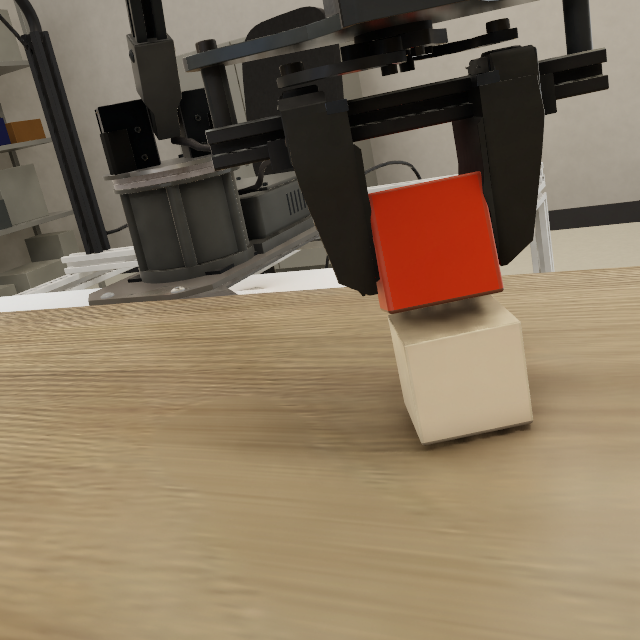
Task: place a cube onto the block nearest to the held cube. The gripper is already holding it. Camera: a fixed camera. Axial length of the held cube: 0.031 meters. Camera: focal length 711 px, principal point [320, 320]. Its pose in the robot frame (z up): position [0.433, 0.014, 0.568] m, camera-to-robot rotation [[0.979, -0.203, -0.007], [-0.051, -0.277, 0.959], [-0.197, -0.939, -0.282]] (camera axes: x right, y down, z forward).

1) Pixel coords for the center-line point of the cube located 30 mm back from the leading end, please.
[417, 191]
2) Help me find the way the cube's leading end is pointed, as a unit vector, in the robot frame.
[-0.01, -0.24, -0.97]
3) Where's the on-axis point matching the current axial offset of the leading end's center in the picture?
[446, 300]
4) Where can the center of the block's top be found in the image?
[449, 317]
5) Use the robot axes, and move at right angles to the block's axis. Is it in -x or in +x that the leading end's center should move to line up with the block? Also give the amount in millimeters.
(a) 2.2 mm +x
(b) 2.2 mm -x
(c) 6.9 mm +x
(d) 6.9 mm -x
a
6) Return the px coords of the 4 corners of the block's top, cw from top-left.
[386, 314], [490, 293], [521, 320], [402, 345]
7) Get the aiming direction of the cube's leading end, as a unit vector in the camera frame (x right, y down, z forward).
[0.20, 0.98, 0.04]
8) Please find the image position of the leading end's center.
[438, 302]
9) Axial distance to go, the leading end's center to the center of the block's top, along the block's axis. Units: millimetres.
4.8 mm
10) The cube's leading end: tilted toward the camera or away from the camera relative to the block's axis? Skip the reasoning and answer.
toward
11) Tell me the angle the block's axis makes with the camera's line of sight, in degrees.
72°
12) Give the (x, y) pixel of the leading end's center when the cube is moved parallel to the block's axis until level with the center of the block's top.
[441, 318]
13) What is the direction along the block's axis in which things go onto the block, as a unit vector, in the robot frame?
[0.00, 0.00, -1.00]
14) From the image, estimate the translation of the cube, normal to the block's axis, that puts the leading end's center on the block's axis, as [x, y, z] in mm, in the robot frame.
[2.2, -0.2, 0.0]
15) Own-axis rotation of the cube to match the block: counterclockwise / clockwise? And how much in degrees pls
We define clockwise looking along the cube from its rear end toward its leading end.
counterclockwise, 1°
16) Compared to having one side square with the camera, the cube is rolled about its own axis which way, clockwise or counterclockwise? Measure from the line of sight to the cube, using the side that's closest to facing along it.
counterclockwise
